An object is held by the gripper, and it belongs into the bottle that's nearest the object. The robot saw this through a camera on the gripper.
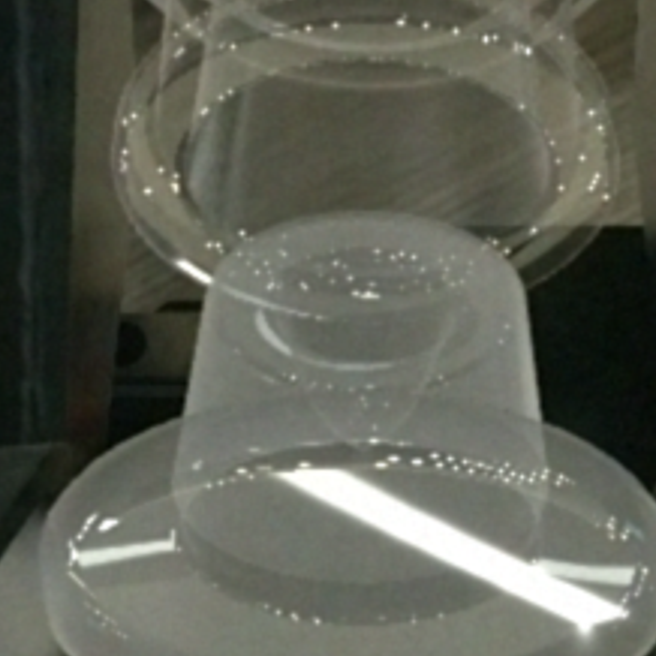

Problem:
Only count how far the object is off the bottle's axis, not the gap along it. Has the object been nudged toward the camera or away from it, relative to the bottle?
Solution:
Away from it

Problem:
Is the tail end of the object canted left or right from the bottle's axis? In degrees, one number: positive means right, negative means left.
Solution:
-1

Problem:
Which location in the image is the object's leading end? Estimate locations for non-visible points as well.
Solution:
(366,307)

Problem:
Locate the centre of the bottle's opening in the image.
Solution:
(367,185)

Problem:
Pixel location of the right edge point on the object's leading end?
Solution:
(526,309)

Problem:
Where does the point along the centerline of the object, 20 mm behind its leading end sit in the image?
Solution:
(359,578)

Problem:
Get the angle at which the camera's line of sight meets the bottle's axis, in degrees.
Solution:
52 degrees

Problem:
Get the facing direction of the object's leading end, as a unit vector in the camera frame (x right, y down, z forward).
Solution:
[-0.02, -0.74, 0.67]

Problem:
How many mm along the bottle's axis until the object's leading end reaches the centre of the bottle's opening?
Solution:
3.8 mm

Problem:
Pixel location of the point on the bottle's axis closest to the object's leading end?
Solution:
(366,232)

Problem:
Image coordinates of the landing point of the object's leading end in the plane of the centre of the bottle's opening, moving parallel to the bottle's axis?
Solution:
(366,261)

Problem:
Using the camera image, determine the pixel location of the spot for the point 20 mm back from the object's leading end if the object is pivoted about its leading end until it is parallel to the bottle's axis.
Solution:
(362,579)
